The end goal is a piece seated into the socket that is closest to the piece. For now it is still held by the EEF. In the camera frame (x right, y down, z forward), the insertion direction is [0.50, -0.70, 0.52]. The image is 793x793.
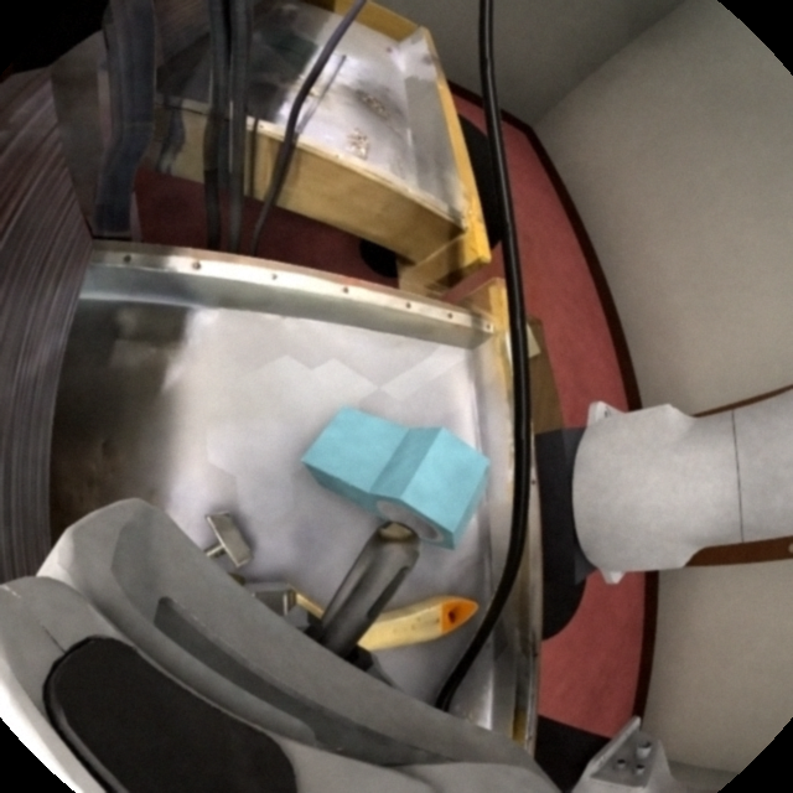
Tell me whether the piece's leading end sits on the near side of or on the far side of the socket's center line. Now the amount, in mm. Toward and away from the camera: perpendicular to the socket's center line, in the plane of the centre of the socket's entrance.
Hard to tell from this view: somewhere between 3.0 mm to the far side and 14.0 mm to the far side. A closer look or another angle would help.

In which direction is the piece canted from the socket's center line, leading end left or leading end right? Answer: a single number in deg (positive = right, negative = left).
1

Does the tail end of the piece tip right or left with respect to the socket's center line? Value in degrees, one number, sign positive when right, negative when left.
-1
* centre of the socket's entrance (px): (409, 522)
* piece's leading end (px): (407, 526)
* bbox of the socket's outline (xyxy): [381, 504, 438, 539]
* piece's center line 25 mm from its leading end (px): (382, 565)
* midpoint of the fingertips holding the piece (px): (327, 638)
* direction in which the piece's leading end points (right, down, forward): [0.51, -0.69, 0.50]
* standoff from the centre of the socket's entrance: 1.2 mm
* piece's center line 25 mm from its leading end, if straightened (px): (383, 566)
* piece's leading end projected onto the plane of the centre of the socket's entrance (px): (408, 524)
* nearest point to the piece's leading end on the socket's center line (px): (408, 524)
